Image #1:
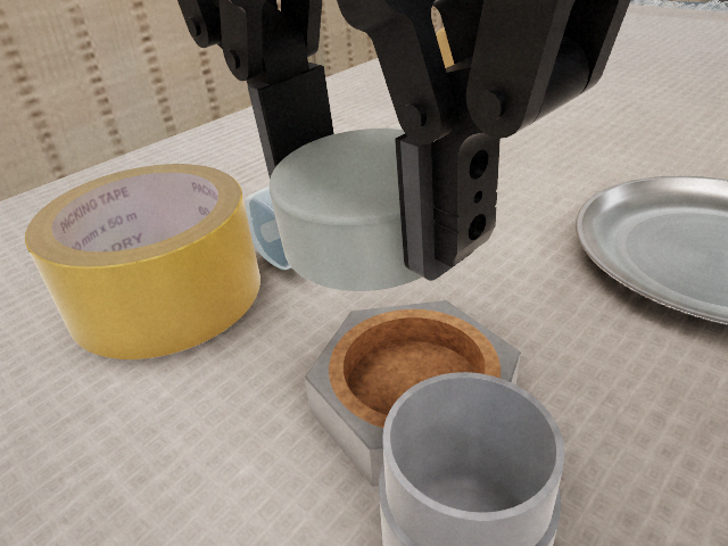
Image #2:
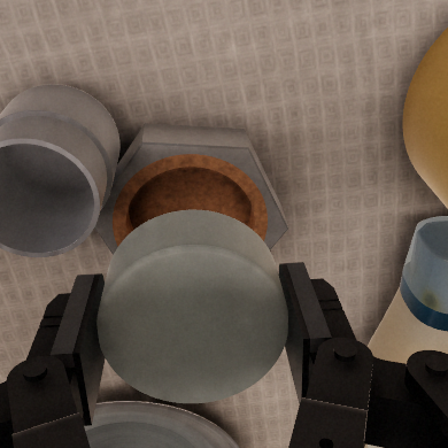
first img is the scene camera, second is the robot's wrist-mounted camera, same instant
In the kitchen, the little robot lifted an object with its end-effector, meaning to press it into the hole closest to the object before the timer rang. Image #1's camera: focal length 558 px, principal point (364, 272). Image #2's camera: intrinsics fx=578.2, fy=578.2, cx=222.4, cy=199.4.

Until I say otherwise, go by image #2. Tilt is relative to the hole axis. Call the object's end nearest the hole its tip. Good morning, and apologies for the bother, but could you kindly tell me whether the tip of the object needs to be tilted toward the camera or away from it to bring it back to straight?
Toward
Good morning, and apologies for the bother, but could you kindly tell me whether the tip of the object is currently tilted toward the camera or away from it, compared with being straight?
Away
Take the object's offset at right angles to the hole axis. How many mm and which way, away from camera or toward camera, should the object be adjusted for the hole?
16 mm away from the camera.
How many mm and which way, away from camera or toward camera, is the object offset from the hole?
16 mm toward the camera.
